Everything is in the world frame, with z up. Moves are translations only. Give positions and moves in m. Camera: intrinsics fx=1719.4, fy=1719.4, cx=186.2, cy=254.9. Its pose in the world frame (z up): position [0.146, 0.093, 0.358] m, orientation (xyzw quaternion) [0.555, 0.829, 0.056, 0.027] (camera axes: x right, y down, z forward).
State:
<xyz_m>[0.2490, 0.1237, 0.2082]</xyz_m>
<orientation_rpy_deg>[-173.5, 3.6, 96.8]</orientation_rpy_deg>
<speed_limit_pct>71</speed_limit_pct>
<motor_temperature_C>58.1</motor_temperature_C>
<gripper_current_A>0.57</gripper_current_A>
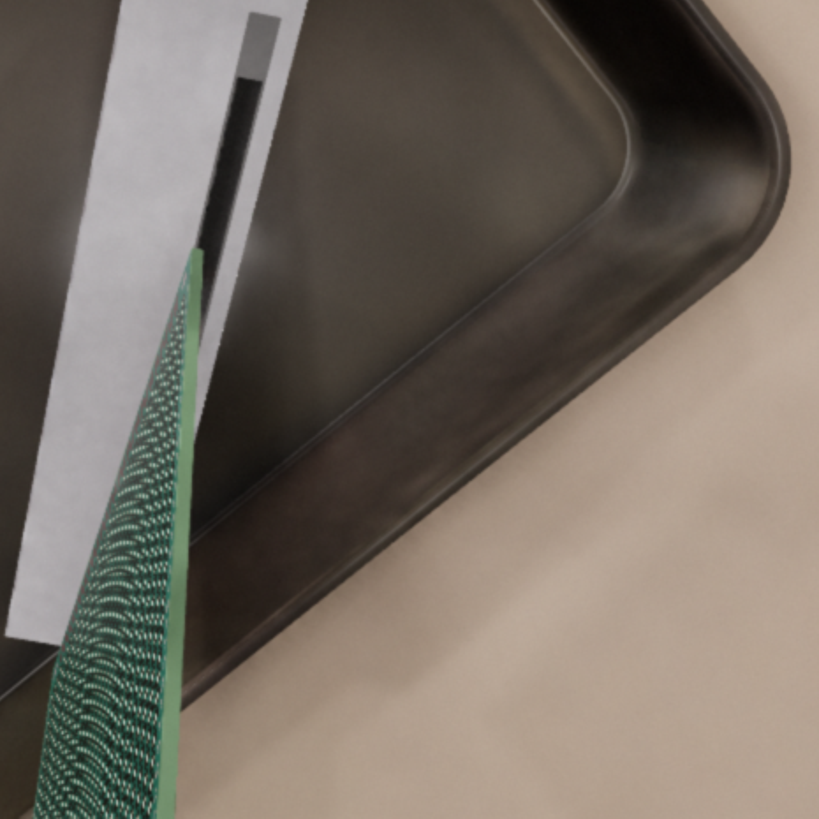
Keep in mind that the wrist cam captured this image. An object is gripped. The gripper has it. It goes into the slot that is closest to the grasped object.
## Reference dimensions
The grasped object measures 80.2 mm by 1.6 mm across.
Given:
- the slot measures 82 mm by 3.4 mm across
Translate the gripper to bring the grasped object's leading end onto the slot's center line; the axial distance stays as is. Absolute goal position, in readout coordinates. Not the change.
[0.2361, 0.1277, 0.2147]
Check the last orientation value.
[-173.5, 3.6, 96.8]
